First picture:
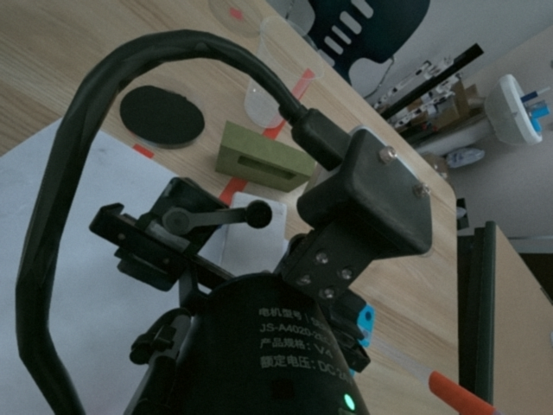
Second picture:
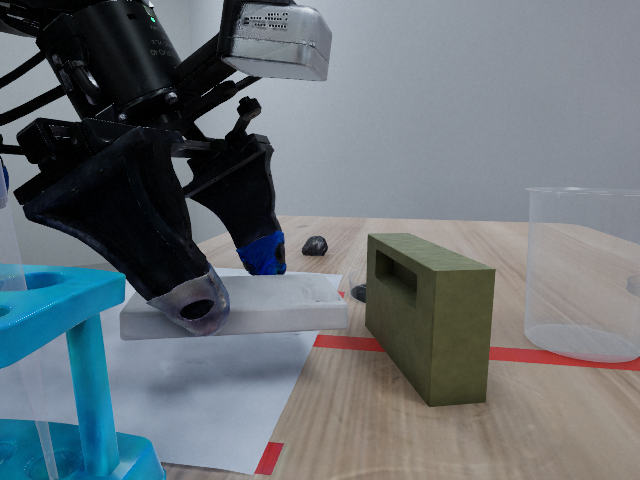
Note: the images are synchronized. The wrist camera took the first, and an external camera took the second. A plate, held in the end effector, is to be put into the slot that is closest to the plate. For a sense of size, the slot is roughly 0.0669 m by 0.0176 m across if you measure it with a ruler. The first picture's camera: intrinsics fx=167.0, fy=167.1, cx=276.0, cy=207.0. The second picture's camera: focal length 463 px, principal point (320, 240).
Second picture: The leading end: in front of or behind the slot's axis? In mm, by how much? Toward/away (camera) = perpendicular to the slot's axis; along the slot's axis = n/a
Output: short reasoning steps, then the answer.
The second picture: leading end at (335, 298), slot at (393, 275)
The first picture: leading end at (261, 198), slot at (267, 169)
Let g be the gap along the axis, d the offset away from the second picture's camera, and s the offset downward in the second picture
s ≈ 10.9 mm
In the second picture it looks 30.9 mm out along the axis: 0.95 g + 0.32 d - 0.01 s = 30.9
In the first picture it looks -1.8 mm across the axis (right is positive): -1.0 d - 0.03 s = -1.8
Solving: g = 32.1 mm, d = 1.5 mm
So: Behind, 1.5 mm
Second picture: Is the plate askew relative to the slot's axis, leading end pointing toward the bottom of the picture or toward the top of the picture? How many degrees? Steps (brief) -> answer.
Leading end at (335, 298)
50 mm back along its center line: (240, 301)
If it were straight, that would be at (240, 302)
The difference has a component of 0.4 px toward the top of the picture
At about 1.96 px/mm, that's 0.4 / 1.96 = 0.2 mm
Its rear end leans asin(0.2 / 50) = 0° that way
So: 0 degrees
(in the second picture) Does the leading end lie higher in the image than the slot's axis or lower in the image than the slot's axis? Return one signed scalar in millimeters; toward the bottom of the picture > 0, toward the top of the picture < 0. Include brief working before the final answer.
Leading end at (335, 298), slot at (393, 275)
Gap along the axis ≈ 32.2 mm
Pushed straight in, it lands at (393, 295)
Its miss has a component of 20.1 px toward the bottom of the picture
Scale that way ≈ 1.85 px/mm
Offset = 20.1 / 1.85 = 10.9 mm
So: 10.9
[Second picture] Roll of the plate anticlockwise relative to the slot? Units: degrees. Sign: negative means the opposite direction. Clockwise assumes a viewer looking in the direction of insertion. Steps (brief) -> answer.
Across its leading end, its midline runs from (335, 309) to (336, 286)
Matched to the slot, that would run from (335, 309) to (336, 286)
So it's rolled about 0°
So: 0
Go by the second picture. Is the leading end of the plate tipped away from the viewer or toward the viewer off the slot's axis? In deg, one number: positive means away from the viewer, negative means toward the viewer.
0
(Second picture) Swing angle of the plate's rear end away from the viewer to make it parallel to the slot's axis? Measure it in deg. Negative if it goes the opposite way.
0
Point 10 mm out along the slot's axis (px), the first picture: (266, 177)
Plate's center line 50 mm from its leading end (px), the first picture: (254, 243)
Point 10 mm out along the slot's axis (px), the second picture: (375, 276)
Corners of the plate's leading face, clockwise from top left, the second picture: (325, 273), (349, 304), (349, 329), (324, 293)
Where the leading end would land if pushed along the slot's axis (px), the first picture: (265, 173)
